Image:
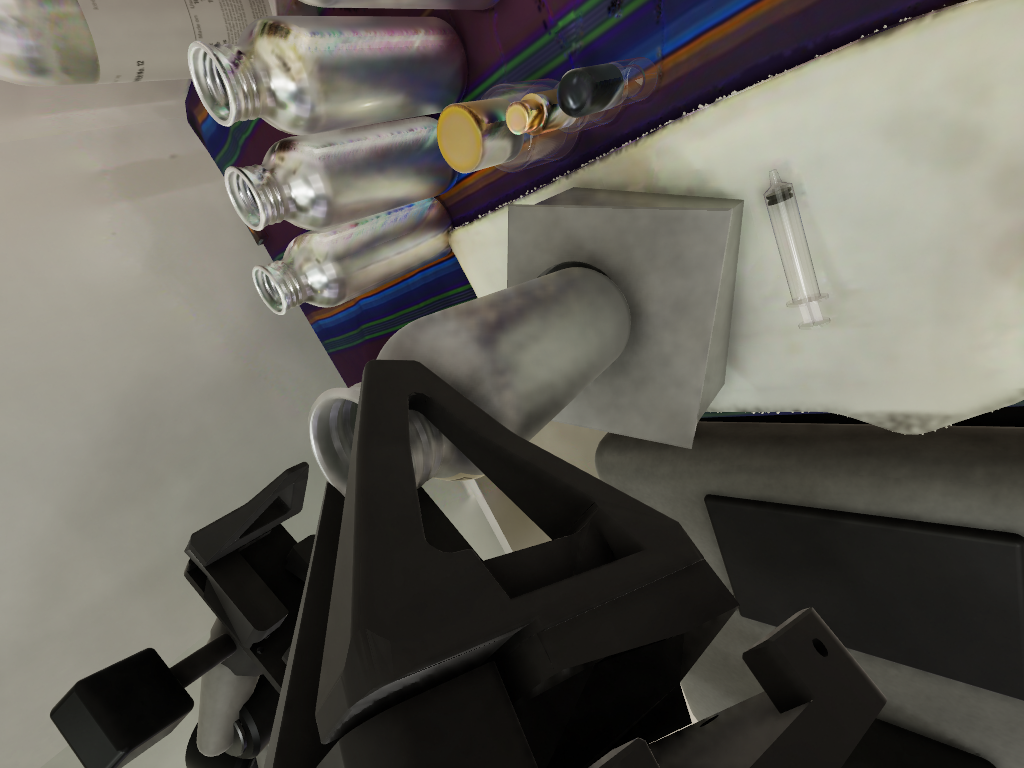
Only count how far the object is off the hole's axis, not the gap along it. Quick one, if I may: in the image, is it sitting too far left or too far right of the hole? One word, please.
right

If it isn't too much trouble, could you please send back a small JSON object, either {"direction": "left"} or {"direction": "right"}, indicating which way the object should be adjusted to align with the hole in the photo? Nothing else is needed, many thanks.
{"direction": "left"}

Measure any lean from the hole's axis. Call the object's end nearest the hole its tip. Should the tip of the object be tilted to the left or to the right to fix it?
The tip should be tilted to the left.

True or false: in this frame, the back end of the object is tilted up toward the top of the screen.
False

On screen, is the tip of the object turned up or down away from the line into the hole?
up

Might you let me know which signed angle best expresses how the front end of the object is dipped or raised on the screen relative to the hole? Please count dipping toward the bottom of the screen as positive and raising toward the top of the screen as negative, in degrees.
-2°
